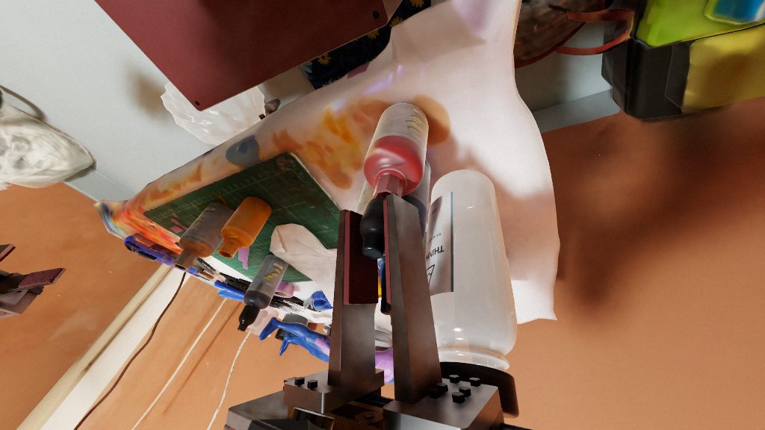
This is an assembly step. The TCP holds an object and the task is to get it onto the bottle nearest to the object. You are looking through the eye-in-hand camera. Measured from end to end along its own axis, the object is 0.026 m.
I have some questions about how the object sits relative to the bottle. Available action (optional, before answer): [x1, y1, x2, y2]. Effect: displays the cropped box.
[330, 170, 440, 280]
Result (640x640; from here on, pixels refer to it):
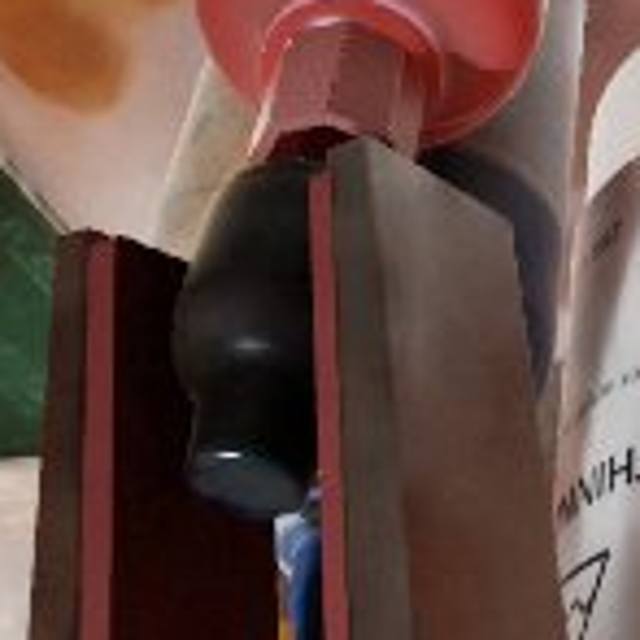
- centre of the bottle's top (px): [327, 172]
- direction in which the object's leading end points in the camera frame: [0.20, -0.76, 0.61]
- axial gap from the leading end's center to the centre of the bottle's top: 5.5 mm
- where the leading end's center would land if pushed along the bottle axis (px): [326, 187]
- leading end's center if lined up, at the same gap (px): [316, 218]
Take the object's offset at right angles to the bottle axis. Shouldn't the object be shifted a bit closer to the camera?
Yes
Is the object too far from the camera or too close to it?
Too far from the camera, by 1.9 mm.
